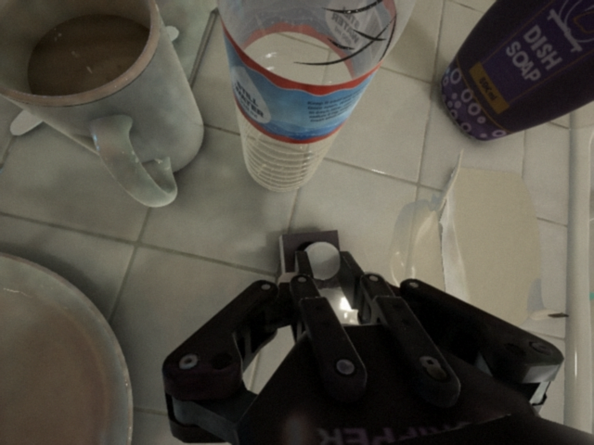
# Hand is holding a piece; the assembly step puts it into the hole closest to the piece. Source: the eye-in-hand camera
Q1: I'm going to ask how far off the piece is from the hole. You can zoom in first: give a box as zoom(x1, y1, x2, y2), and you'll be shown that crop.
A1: zoom(270, 210, 370, 310)
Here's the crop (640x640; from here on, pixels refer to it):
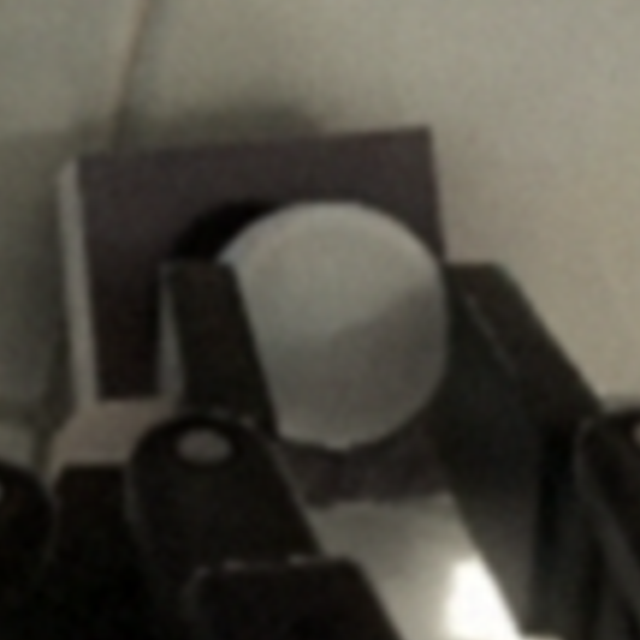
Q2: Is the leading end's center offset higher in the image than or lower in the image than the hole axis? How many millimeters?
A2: 0.7 mm lower
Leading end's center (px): (314, 322)
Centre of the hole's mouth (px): (266, 315)
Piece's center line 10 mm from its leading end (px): (333, 322)
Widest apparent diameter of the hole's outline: 243 px
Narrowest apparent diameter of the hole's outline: 231 px
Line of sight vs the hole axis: 12°
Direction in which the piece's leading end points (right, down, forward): [-0.11, 0.14, 0.98]
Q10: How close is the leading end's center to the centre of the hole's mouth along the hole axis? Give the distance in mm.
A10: Can't tell exactly from nearly end-on: roughly 0 to 9 mm. A look from the side would help.
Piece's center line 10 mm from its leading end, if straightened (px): (336, 322)
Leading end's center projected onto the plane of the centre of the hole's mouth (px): (309, 322)
